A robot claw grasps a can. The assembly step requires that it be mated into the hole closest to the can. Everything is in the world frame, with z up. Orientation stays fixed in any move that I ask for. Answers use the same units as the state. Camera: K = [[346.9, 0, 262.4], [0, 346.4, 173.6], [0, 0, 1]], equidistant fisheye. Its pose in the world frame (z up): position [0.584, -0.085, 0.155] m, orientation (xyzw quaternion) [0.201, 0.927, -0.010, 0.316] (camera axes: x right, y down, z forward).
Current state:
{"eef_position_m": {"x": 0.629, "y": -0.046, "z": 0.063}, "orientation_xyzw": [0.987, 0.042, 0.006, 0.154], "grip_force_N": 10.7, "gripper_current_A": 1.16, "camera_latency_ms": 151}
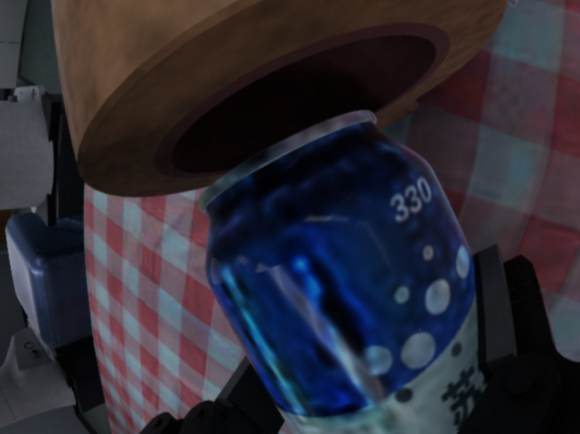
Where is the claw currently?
{"x": 0.629, "y": -0.046, "z": 0.063}

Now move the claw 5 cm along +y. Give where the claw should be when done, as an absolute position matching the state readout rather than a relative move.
{"x": 0.629, "y": 0.004, "z": 0.063}
